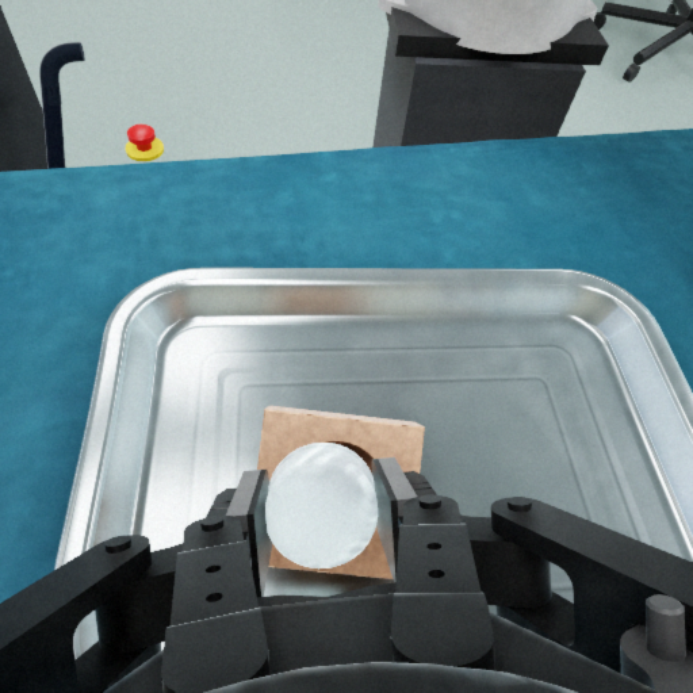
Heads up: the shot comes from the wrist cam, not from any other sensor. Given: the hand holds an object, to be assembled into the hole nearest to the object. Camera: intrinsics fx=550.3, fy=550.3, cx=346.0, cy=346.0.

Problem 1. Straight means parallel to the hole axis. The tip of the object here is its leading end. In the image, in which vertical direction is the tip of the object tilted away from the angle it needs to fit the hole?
Up
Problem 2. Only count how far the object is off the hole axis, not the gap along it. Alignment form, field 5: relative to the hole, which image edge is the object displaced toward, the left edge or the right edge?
Left edge
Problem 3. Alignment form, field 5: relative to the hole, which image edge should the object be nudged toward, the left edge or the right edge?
Right edge
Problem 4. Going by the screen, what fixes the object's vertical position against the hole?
Bring it lower
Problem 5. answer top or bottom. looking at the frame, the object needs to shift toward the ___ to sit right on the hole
bottom
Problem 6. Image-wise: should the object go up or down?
Down
